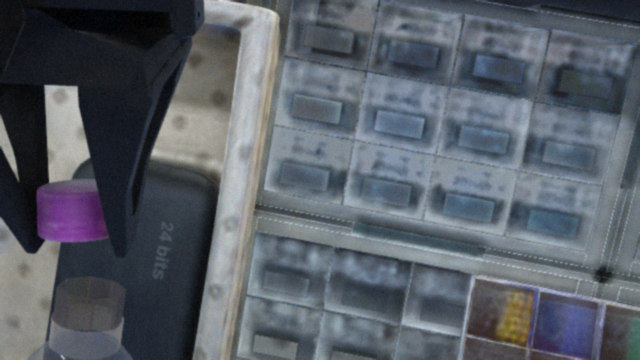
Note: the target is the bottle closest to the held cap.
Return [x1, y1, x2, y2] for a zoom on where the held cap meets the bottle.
[0, 140, 210, 350]
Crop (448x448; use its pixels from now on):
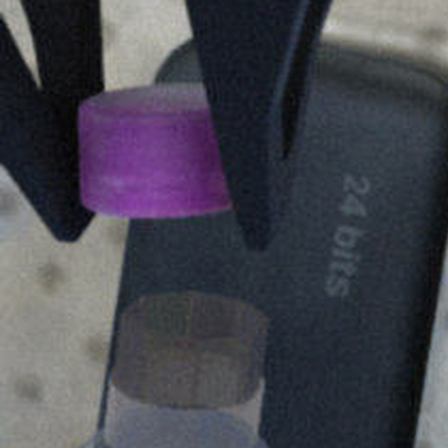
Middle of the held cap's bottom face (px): [175, 195]
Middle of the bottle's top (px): [195, 315]
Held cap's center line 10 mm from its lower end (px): [172, 138]
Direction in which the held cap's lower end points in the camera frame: [0.00, 0.98, 0.19]
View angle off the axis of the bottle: 69°
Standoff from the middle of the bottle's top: 21.8 mm
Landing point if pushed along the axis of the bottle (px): [161, 316]
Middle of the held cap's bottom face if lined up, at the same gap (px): [210, 196]
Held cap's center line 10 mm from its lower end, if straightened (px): [182, 138]
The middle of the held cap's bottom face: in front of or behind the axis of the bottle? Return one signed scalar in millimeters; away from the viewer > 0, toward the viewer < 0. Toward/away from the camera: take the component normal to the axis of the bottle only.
-1.3
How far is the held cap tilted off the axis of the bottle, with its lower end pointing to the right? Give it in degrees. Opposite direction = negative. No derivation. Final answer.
9
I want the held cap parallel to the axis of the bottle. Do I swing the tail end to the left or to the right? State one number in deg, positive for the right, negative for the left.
9
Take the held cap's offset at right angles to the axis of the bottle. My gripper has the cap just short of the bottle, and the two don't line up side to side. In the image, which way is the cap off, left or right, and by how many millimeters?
Left, 5.7 mm
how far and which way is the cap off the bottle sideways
5.7 mm left
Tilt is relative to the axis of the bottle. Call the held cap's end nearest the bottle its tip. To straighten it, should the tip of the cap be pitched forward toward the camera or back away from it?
The tip should be pitched back away from the camera.
